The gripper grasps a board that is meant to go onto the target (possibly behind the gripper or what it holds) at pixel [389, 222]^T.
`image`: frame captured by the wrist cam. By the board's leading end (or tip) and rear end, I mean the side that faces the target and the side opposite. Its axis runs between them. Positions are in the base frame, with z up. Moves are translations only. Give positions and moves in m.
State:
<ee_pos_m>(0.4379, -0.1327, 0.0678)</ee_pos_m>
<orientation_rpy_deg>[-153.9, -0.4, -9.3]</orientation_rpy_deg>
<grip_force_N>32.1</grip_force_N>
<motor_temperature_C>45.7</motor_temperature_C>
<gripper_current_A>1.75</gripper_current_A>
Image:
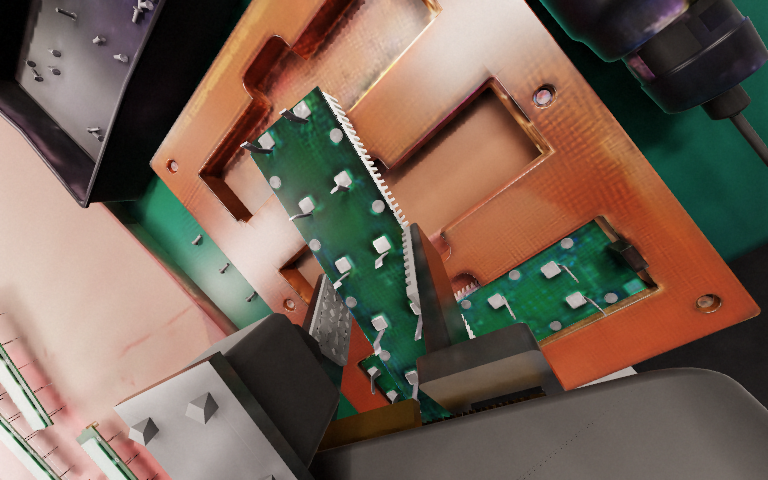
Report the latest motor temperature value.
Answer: 45.7 C

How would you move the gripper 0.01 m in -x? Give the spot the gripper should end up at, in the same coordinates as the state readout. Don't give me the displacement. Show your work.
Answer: Now at (0.4379, -0.1327, 0.0678)
Move by (-0.0100, 0.0000, 0.0000)
x: 0.4379 - 0.0100 = 0.4279
y: -0.1327 + 0.0000 = -0.1327
z: 0.0678 + 0.0000 = 0.0678
=> (0.4279, -0.1327, 0.0678)
